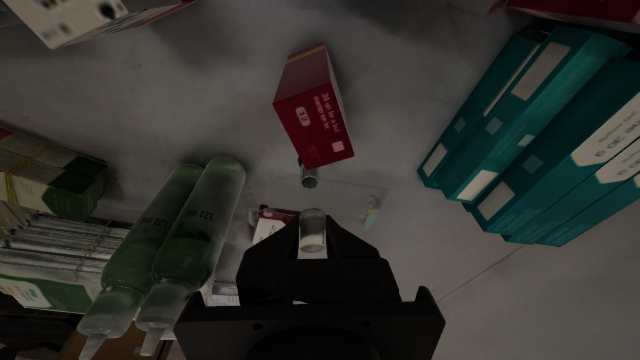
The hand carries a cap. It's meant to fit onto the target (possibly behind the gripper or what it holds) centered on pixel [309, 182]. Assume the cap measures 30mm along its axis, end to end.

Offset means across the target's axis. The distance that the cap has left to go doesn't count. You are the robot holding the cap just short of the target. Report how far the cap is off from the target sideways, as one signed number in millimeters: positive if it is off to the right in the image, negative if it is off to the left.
+3 mm
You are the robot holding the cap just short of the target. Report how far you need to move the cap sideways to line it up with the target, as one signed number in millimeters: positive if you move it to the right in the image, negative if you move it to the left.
-3 mm
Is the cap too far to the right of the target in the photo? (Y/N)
Y
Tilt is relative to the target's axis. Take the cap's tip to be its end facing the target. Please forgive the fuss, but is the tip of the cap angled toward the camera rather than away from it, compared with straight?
Yes
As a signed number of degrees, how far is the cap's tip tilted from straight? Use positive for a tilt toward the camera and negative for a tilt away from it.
+11°
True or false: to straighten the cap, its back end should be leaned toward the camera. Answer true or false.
true
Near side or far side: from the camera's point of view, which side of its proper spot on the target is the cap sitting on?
Far side
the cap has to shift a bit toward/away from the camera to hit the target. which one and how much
toward, 12 mm
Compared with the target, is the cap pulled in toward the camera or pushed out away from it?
Pushed out
